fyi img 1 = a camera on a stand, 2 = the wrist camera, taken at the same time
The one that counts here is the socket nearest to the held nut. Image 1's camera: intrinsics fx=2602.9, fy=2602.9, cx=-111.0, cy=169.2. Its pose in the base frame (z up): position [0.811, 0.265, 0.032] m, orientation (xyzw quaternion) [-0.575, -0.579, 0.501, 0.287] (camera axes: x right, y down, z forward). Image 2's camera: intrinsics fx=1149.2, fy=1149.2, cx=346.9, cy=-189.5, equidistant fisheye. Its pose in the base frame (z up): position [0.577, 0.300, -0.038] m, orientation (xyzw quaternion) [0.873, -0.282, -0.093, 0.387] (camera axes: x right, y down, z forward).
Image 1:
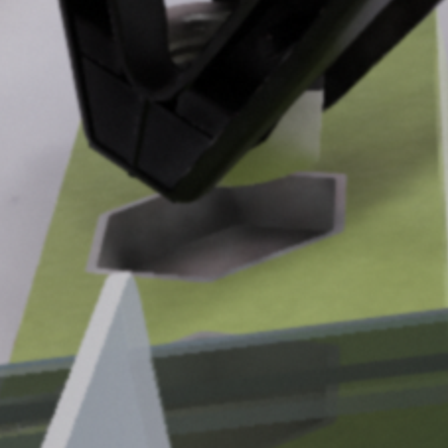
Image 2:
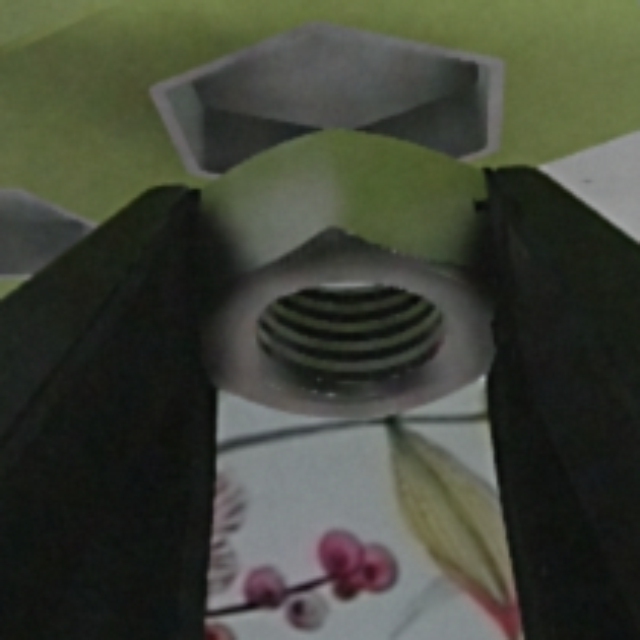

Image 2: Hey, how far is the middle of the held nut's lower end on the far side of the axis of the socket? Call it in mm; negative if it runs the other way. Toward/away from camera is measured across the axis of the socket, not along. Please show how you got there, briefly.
Image 2: leading end at (345, 227), socket at (334, 123)
Image 1: leading end at (216, 137), socket at (217, 222)
Let g be the gap along the axis, d the offset away from image 2's camera, and s the offset to the right in image 2
s ≈ 0.3 mm
In image 2 it looks 8.7 mm out along the axis: 0.89 g + 0.46 d = 8.7
In image 1 it looks 2.0 mm across the axis (right is positive): -0.75 d - 0.66 s = 2.0
Solving: g = 11.3 mm, d = -2.9 mm
=> -2.9

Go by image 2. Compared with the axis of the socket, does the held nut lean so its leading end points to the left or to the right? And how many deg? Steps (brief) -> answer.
Leading end at (345, 227)
10 mm back along its center line: (349, 326)
If it were straight, that would be at (352, 341)
The difference has a component of 2.1 px to the left
At about 13.01 px/mm, that's 2.1 / 13.01 = 0.2 mm
Its back end leans asin(0.2 / 10) = 1° that way, so its leading end points to the right
=> Right, 1°

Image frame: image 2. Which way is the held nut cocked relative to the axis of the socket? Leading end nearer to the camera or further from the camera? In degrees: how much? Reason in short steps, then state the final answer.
If it were straight, the held nut would be seen about 68° from end-on
It's seen about 51° from end-on
Its back end leans 68 - 51 = 17° nearer to the camera, so its leading end points further from the camera
=> Further, 17°

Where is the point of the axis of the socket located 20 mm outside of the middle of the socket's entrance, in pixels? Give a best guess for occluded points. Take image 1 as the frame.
(182, 66)

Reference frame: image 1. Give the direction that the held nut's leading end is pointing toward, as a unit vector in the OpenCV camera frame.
[0.02, 0.86, 0.51]

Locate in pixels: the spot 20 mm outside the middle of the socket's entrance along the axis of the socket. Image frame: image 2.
(347, 336)

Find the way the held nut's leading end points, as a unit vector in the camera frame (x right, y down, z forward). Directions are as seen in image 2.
[-0.03, -0.50, 0.87]

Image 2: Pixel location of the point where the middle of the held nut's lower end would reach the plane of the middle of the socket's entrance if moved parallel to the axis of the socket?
(337, 107)

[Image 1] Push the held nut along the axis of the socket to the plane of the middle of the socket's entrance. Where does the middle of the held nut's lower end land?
(236, 225)
